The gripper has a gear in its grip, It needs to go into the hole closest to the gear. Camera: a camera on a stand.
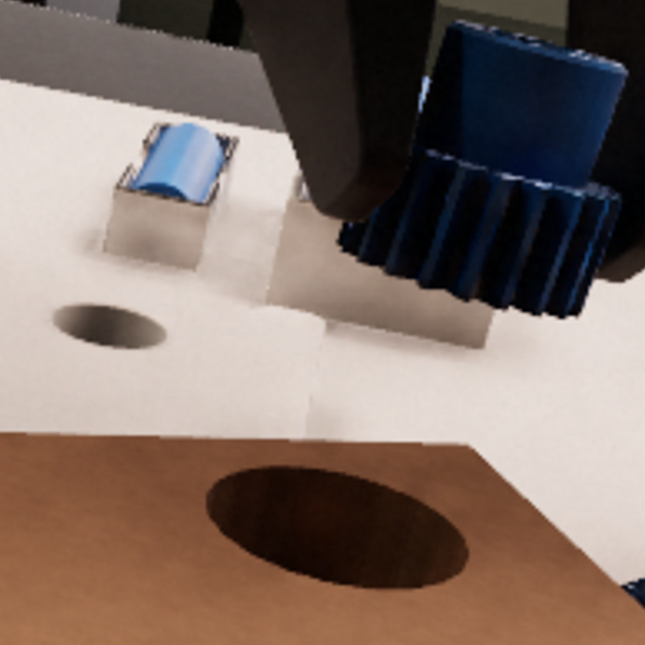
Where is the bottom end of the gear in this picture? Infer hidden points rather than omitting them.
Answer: (457,277)
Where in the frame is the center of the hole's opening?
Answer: (336,524)
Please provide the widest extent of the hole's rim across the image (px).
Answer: 268 px
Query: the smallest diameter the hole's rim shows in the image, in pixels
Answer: 109 px
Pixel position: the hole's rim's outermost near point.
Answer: (319,580)
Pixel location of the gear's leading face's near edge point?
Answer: (455,298)
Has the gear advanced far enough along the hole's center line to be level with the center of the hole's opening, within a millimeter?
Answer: No
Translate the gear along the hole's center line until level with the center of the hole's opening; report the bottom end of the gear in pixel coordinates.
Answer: (391,517)
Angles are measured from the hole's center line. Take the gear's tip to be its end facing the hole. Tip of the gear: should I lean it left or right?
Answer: Right.
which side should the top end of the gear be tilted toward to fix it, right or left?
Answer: left
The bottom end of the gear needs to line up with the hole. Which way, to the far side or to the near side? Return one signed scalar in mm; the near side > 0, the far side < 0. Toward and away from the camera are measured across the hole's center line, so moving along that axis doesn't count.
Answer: +5
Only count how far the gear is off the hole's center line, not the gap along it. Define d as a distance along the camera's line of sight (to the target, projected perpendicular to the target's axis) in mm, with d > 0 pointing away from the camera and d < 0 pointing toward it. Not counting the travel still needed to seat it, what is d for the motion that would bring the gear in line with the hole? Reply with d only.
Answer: -5
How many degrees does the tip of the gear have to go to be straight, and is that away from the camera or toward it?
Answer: 7°, away from the camera
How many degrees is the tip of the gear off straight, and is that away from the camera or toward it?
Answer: 7°, toward the camera
